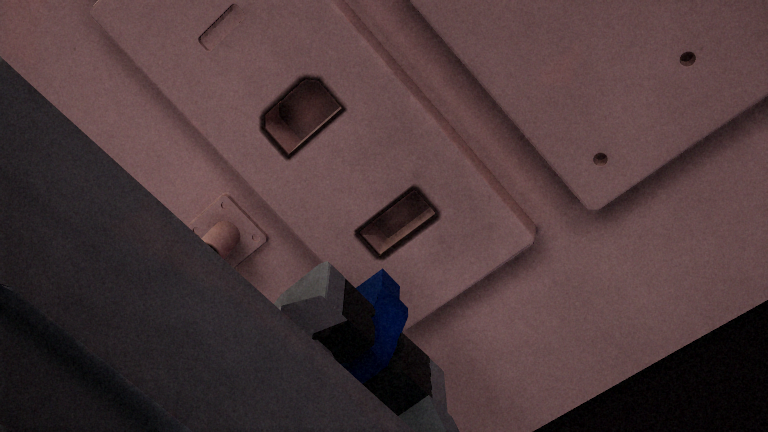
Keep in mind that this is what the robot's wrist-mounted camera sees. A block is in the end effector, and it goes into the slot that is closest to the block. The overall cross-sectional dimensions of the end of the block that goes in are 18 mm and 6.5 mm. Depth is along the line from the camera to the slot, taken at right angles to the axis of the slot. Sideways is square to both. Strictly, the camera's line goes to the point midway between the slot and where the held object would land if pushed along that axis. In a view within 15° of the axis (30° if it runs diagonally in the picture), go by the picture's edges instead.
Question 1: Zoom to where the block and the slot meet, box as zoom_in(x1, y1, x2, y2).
zoom_in(220, 162, 490, 432)
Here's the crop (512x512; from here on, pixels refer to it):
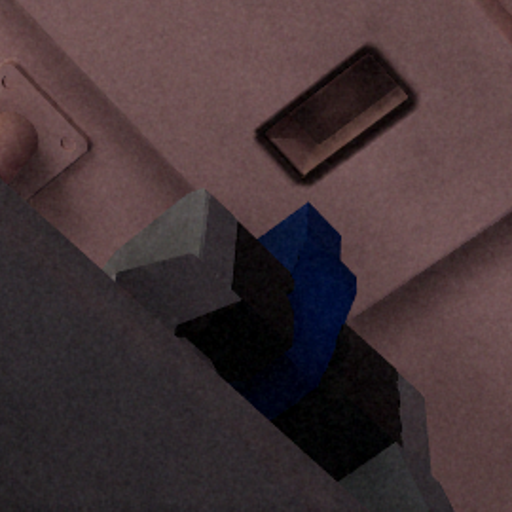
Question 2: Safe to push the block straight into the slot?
Not yet. Tilt the block's rear end 11° to the left, pivoting on its leading end. Shift the block 7.3 mm toward the viewer. Then slide it straight in.
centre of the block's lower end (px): [271, 257]
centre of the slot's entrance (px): [334, 117]
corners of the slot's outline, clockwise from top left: [261, 134], [368, 52], [410, 99], [302, 179]
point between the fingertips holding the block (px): [263, 317]
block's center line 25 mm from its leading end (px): [258, 381]
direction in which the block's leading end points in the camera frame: [0.03, -0.46, 0.88]
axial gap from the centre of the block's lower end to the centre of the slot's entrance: 27.4 mm
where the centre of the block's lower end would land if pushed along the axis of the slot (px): [316, 160]
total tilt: 11°
